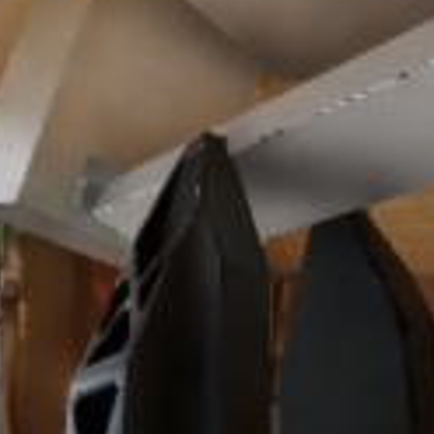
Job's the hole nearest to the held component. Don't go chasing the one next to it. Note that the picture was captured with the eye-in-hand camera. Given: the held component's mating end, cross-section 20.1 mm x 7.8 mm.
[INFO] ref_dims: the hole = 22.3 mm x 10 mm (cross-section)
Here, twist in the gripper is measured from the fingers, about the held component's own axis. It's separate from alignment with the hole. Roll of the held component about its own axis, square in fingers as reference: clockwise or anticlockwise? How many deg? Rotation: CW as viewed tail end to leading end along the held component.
14 degrees clockwise

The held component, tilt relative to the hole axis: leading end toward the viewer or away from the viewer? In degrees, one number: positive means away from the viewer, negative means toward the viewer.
3

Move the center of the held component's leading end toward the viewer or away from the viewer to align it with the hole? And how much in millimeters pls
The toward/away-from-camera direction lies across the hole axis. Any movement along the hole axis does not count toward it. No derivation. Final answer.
2 mm toward

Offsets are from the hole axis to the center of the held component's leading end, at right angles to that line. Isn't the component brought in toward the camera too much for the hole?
No

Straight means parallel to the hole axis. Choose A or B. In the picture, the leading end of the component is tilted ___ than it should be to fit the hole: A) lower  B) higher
A

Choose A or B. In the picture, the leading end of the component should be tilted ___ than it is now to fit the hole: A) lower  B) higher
B

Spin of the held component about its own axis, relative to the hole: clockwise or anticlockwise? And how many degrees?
11 degrees clockwise

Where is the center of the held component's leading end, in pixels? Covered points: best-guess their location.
[139, 225]

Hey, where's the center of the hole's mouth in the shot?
[126, 199]

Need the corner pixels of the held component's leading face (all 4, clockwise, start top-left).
[106, 182], [185, 233], [171, 266], [90, 215]

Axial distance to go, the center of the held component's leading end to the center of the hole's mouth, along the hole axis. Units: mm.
2 mm

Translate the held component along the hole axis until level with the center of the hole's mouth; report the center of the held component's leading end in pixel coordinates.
[134, 224]

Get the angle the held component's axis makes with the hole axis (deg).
12
